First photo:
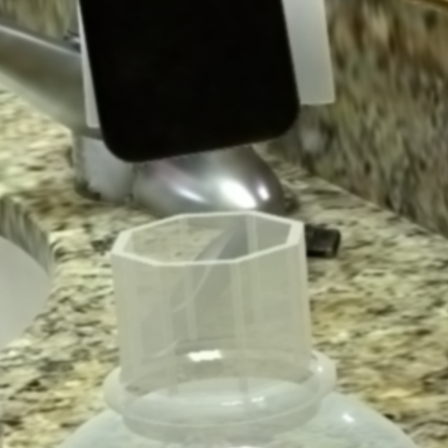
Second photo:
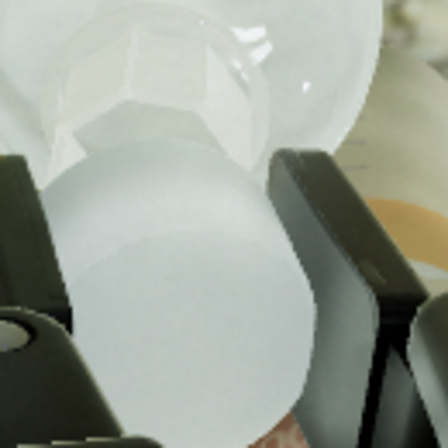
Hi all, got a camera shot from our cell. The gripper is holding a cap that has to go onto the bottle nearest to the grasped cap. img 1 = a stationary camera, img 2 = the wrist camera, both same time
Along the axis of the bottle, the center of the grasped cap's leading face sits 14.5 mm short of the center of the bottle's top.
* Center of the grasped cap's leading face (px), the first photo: (211, 115)
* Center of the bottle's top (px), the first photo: (208, 237)
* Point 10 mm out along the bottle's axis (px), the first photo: (201, 155)
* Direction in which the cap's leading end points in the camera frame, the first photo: [0.10, 0.99, 0.04]
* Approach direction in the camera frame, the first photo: [0.10, 0.95, 0.28]
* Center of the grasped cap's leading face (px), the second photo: (146, 261)
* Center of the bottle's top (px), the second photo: (146, 182)
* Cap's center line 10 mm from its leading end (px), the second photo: (164, 312)
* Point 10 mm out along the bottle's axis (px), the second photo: (141, 226)
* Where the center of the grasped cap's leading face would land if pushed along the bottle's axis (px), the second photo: (154, 195)
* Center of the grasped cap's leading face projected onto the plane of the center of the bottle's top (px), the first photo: (220, 234)

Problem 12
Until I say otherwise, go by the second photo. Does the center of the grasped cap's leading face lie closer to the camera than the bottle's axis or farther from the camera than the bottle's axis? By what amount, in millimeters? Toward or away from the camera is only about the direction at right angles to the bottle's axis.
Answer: 1.5 mm farther

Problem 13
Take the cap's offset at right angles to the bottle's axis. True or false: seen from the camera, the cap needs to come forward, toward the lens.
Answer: True

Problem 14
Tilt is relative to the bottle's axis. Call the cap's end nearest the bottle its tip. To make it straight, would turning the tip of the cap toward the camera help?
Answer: Yes

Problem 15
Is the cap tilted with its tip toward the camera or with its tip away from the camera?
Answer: It's tilted 2° with its tip away from the camera.

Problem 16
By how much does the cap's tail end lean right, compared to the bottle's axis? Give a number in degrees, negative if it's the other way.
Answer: +14

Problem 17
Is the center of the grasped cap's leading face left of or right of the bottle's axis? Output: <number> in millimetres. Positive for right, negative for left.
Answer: +1.0
